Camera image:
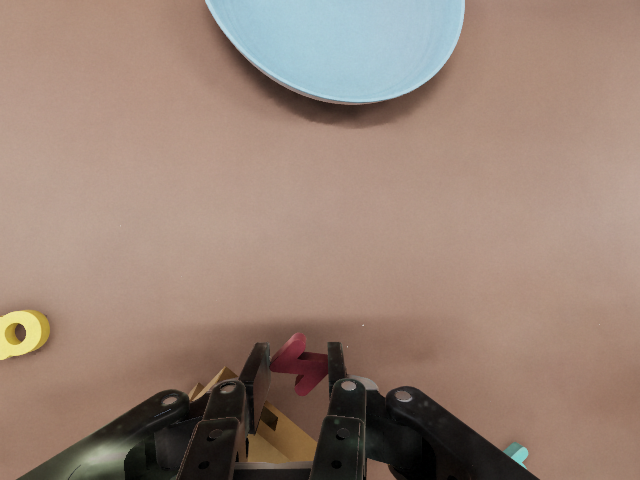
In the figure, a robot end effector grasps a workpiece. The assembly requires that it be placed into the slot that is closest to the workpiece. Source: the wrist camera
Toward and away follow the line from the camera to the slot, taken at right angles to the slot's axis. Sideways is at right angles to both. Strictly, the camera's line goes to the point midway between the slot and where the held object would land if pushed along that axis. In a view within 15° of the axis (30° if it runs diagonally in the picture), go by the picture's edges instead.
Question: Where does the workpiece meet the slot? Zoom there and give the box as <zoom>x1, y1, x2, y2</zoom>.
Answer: <zoom>210, 290, 360, 440</zoom>
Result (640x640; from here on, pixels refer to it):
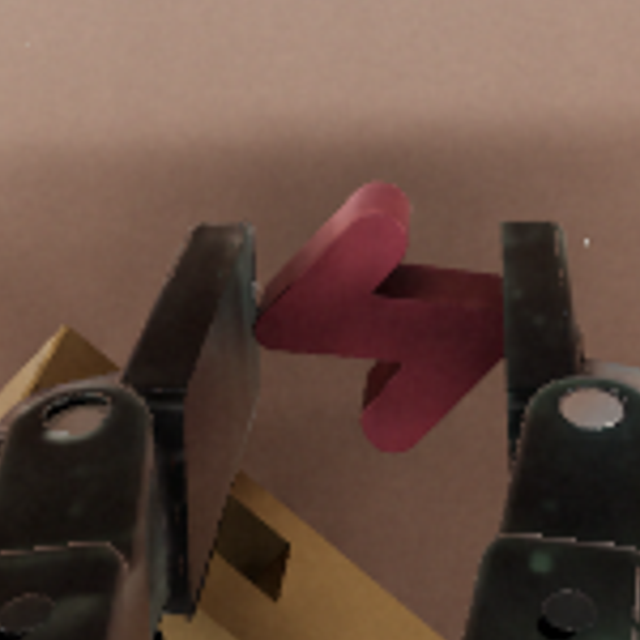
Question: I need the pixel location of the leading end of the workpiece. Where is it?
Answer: [322, 380]
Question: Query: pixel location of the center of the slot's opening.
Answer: [201, 504]
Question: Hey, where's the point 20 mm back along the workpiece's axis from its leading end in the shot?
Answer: [436, 263]
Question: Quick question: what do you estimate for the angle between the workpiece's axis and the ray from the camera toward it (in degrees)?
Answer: 62°
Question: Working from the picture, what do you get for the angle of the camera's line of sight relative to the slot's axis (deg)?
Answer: 55°
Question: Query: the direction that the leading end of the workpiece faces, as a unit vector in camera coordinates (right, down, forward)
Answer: [-0.67, 0.73, 0.12]
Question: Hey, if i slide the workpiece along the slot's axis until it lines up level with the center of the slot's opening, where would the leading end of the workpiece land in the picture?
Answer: [236, 467]
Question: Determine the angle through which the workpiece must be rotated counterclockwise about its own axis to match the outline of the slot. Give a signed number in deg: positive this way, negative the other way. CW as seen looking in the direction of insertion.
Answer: -1
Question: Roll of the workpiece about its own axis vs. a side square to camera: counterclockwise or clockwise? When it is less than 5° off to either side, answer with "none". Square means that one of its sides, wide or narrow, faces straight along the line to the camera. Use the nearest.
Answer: counterclockwise
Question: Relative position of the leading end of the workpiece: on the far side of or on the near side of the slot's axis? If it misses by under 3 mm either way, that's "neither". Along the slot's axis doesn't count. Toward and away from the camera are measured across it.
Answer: far side
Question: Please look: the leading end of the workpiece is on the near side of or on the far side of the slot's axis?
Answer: far side
